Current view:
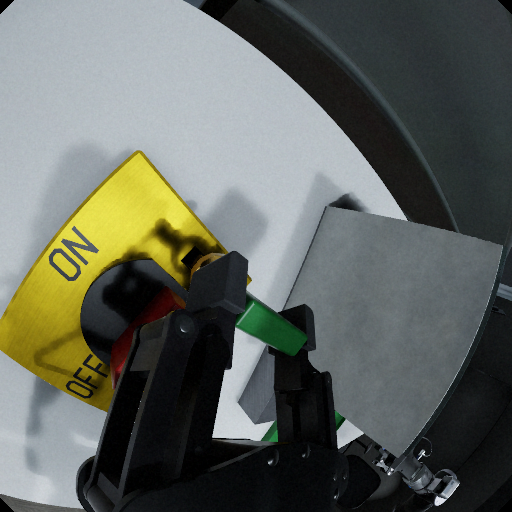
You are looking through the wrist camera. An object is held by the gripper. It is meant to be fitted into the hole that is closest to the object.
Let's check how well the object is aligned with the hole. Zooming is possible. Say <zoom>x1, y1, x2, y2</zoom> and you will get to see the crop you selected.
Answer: <zoom>150, 220, 250, 320</zoom>
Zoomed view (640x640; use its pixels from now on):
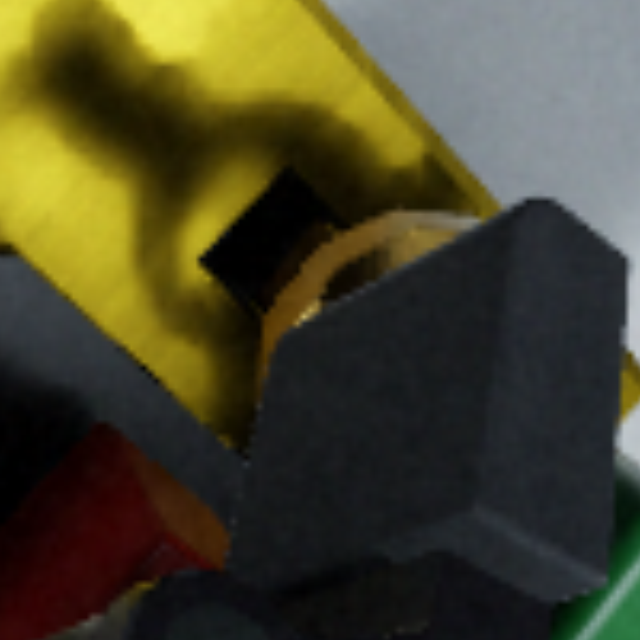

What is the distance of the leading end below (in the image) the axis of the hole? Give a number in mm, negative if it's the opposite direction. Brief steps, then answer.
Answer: Leading end at (313, 277), hole at (284, 255)
Gap along the axis ≈ 0.8 mm
Pushed straight in, it lands at (310, 275)
Its miss has a component of 24.0 px down in the image
Scale that way ≈ 10.65 px/mm
Offset = 24.0 / 10.65 = 2.3 mm
Answer: +2.3

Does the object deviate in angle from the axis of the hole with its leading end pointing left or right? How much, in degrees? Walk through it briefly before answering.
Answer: Leading end at (313, 277)
50 mm back along its center line: (573, 515)
If it were straight, that would be at (583, 507)
The difference has a component of 10.4 px left
At about 14.65 px/mm, that's 10.4 / 14.65 = 0.7 mm
Its back end leans asin(0.7 / 50) = 1° that way, so its leading end points right
Answer: Right, 1°
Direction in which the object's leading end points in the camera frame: [-0.52, -0.27, 0.81]
